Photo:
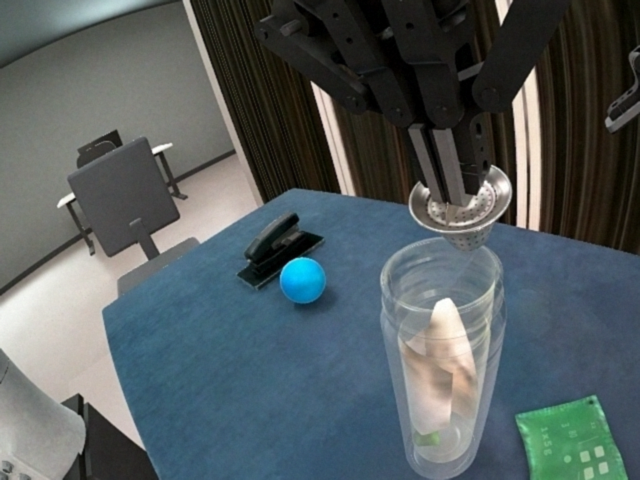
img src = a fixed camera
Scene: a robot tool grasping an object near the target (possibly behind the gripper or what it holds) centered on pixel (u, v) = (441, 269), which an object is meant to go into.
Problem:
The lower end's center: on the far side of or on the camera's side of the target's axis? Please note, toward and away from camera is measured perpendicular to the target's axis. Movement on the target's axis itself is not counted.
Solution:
Far side
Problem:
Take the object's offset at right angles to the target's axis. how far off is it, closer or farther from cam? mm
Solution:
farther, 22.0 mm
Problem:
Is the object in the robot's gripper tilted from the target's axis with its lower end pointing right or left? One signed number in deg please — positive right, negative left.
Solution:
7
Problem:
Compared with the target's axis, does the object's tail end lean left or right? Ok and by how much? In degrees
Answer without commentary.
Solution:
Left, 7°
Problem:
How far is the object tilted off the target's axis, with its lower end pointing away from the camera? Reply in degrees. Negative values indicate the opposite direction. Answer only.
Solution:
15
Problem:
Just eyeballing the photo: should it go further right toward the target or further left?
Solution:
It should go further left.
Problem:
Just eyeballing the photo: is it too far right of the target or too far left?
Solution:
It's too far right.
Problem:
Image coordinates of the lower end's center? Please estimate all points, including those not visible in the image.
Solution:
(468, 235)
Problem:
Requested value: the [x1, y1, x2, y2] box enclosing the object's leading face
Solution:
[447, 219, 489, 252]
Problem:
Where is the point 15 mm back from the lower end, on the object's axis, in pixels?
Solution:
(463, 212)
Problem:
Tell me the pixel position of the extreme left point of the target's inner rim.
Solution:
(387, 271)
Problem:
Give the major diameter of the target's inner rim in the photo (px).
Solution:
109 px
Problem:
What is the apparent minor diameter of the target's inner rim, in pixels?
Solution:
69 px
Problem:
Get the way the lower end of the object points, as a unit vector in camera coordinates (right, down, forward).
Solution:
[0.45, 0.65, 0.61]
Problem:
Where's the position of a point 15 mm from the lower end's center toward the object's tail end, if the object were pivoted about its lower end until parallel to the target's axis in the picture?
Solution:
(467, 207)
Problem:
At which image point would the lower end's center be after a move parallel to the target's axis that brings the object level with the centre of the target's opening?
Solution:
(468, 240)
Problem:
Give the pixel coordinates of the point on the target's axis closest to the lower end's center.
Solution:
(440, 264)
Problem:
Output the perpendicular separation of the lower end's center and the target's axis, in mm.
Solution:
25.9 mm
